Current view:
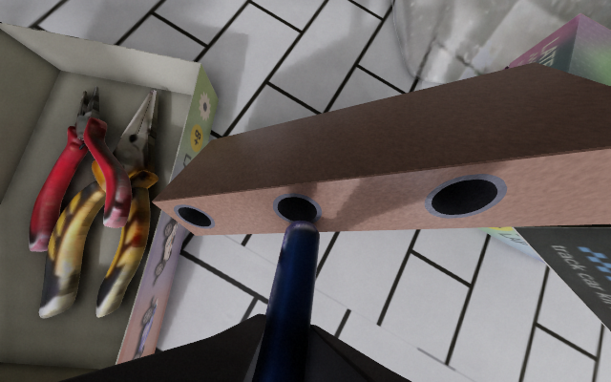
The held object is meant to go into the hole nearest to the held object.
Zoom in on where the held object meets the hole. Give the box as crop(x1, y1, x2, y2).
crop(150, 120, 400, 370)
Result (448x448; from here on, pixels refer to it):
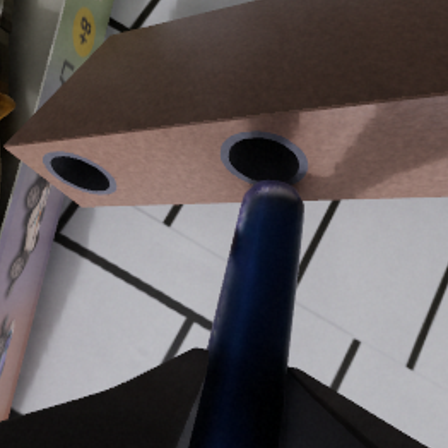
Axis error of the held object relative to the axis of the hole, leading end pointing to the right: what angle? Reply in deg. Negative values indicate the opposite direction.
-1
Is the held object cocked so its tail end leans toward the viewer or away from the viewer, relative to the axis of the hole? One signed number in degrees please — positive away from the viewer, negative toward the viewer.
5
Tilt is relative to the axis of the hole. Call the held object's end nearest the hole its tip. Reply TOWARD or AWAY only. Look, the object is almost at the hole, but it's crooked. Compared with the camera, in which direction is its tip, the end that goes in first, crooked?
TOWARD
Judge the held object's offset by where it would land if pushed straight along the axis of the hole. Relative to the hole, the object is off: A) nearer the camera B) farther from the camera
B
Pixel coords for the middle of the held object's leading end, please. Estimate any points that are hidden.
(276, 187)
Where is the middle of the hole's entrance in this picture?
(263, 162)
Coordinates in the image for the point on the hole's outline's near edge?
(267, 138)
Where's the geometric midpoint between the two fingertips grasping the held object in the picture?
(237, 398)
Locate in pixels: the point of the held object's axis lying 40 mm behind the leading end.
(238, 408)
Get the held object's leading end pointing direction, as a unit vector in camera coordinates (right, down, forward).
[0.15, -0.77, 0.62]
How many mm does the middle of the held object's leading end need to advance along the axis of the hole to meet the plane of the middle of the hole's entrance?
1.0 mm
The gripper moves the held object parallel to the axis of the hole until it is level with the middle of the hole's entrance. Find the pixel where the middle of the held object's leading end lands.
(277, 183)
